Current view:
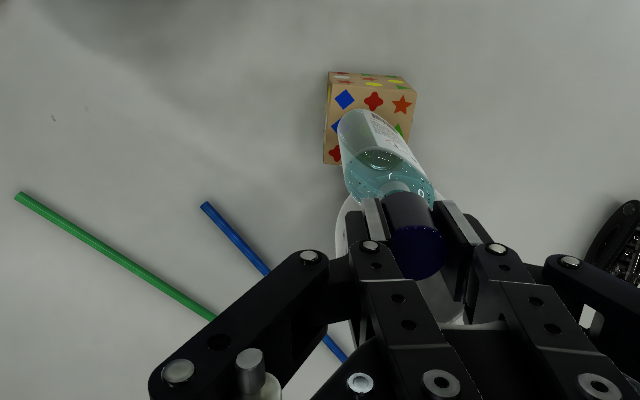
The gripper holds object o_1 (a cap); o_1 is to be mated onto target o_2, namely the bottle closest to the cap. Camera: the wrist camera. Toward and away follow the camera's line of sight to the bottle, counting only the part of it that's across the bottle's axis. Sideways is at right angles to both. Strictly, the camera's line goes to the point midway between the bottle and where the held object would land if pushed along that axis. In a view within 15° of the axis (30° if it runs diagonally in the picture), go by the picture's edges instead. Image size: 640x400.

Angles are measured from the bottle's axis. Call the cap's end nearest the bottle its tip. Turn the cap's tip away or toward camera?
away
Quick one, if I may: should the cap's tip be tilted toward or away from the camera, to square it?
Away
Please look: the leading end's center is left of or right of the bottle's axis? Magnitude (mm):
left, 0.3 mm
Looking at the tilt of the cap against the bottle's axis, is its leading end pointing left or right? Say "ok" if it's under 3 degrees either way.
ok
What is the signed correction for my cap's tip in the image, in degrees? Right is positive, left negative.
-2.3°
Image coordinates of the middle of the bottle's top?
(393, 196)
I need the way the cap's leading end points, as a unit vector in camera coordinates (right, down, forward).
[0.00, -0.49, 0.87]
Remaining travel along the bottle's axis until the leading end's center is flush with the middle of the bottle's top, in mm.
21.5 mm
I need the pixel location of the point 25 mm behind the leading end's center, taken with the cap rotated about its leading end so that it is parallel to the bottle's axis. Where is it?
(414, 248)
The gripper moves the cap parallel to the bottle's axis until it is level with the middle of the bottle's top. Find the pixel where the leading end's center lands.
(392, 195)
